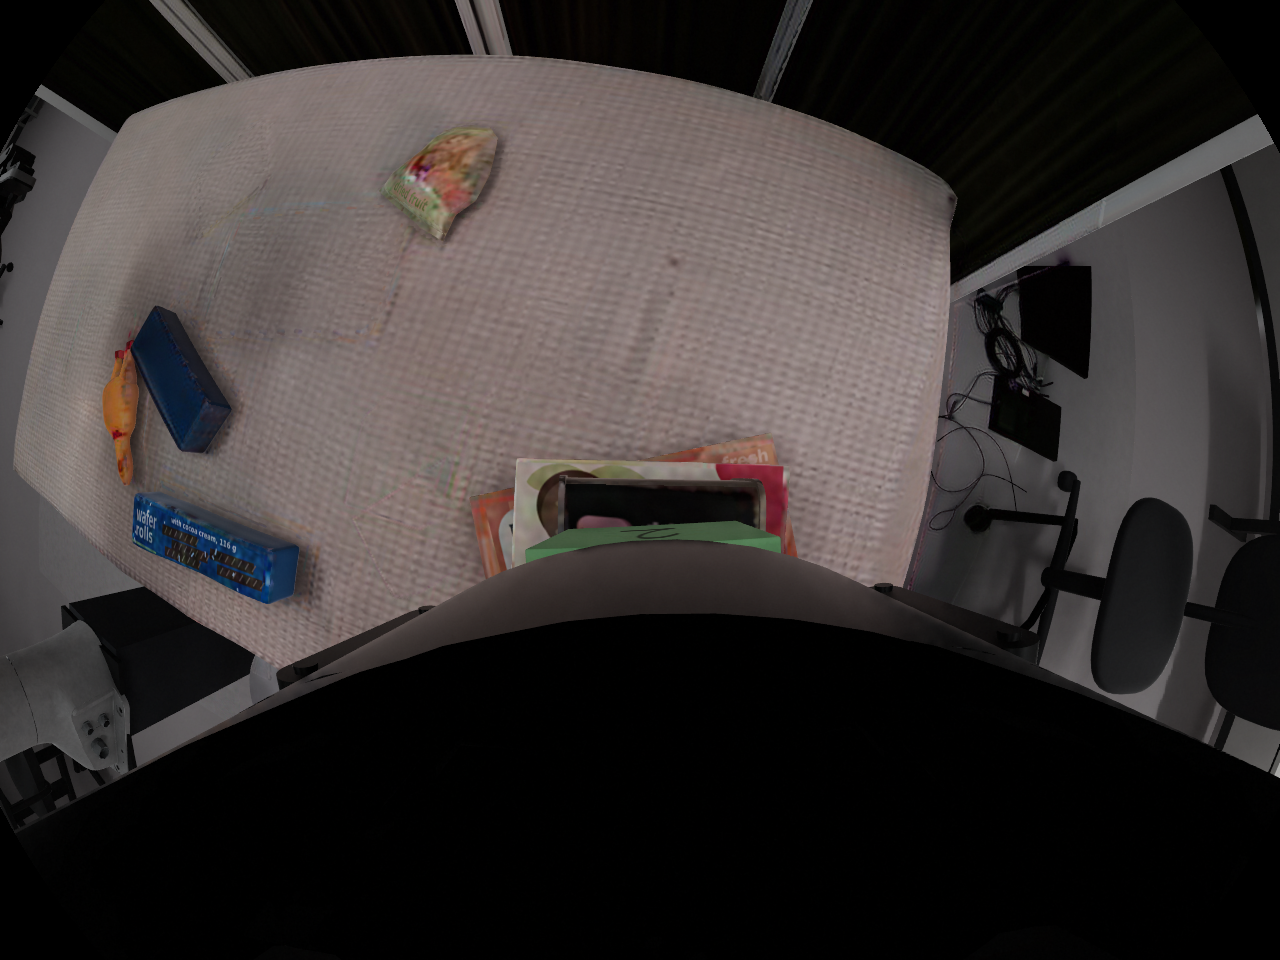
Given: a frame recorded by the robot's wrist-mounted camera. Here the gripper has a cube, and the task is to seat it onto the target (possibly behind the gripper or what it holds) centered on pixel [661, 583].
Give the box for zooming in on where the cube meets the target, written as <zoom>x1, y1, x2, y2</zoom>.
<zoom>420, 400, 820, 800</zoom>
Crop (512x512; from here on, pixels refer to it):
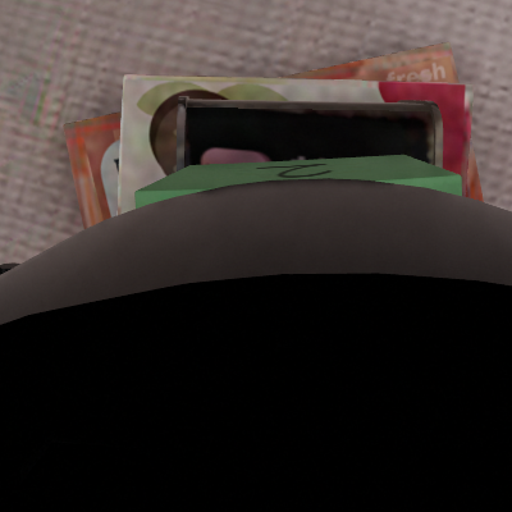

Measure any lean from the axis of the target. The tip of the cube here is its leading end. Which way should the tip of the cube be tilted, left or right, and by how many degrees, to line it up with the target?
Left, 3 degrees

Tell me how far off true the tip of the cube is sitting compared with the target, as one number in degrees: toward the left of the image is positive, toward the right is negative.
-3°

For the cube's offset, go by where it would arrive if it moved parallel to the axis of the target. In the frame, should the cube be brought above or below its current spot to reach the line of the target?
Above

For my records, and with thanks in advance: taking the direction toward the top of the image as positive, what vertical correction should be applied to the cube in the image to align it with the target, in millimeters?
+9 mm

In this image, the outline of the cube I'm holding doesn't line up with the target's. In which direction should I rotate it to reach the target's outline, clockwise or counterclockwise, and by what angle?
Clockwise, 4°.

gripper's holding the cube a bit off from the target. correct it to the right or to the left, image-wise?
to the right

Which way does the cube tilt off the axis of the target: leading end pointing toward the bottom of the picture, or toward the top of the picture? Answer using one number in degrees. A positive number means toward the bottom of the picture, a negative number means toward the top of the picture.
1

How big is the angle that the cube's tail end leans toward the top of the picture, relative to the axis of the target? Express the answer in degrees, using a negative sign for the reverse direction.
1

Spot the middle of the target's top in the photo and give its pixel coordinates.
(309, 235)

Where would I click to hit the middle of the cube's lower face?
(302, 267)

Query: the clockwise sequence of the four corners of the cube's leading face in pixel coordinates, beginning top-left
(188, 165), (405, 154), (410, 359), (203, 369)

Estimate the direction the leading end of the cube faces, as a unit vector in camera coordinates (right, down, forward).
[0.02, 0.02, 1.00]

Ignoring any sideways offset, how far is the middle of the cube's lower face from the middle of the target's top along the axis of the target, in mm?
Can't tell exactly from nearly end-on: roughly 6 to 28 mm. A side view would settle it.

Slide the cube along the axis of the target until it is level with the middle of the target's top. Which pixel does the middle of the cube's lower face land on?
(300, 260)

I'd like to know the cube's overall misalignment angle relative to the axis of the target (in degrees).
3°
